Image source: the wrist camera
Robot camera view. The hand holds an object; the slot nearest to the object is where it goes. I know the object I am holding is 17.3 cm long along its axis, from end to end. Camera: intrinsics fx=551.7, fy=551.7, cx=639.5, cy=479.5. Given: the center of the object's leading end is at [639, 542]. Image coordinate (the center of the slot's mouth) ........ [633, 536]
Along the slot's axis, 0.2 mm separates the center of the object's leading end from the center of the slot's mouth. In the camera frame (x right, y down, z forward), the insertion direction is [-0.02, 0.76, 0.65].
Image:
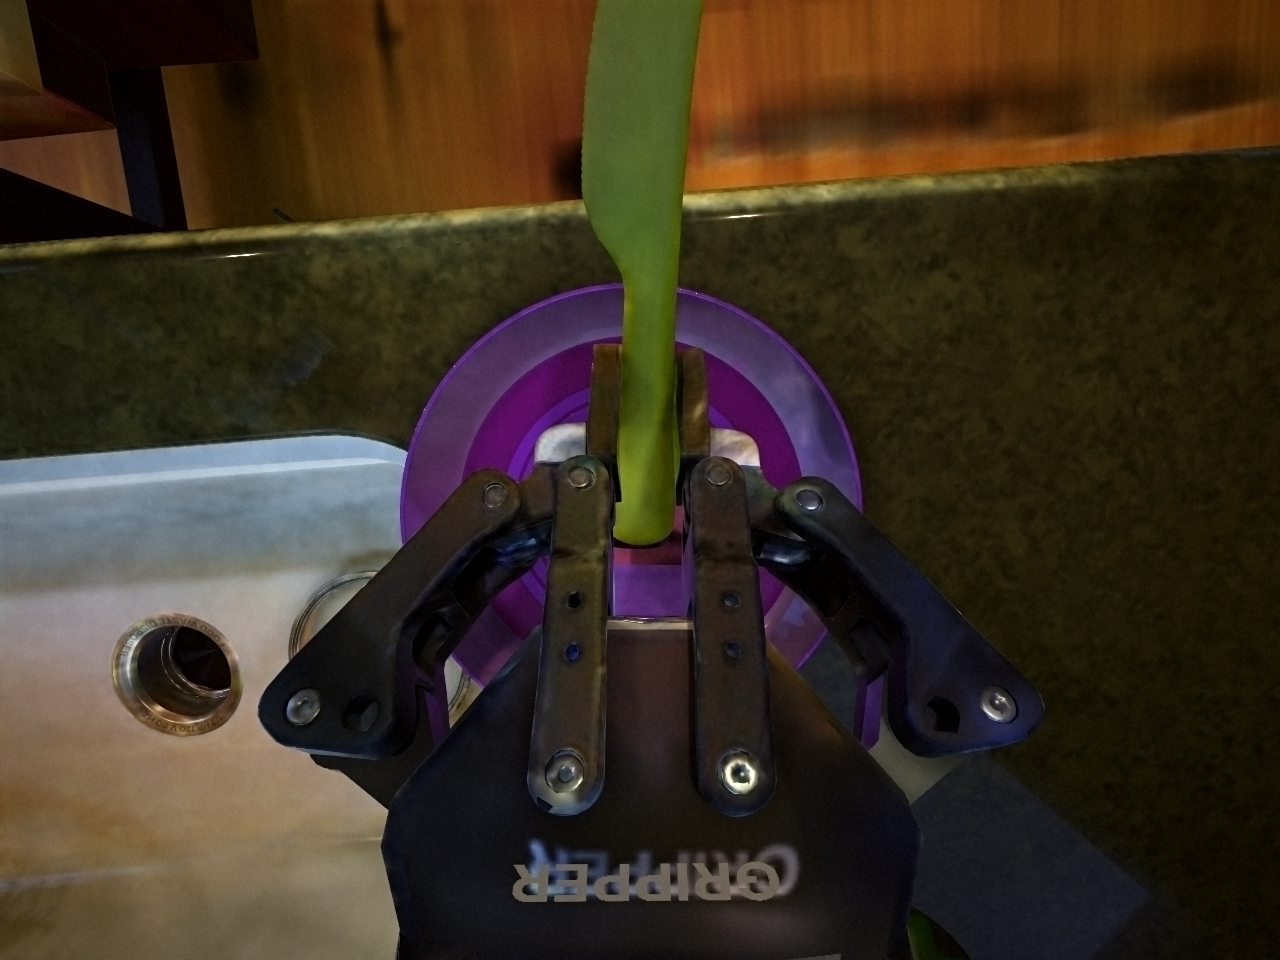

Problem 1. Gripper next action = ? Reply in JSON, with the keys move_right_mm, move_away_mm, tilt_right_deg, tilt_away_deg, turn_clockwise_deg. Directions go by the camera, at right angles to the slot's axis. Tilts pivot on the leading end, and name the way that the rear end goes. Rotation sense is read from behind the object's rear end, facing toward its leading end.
{"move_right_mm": -1.9, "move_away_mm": 2.8, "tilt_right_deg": -1, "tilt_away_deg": -1, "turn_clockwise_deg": 0}
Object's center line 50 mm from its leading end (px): [645, 421]
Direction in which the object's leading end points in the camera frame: [-0.04, 0.77, 0.63]
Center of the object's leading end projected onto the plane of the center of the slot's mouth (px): [639, 542]
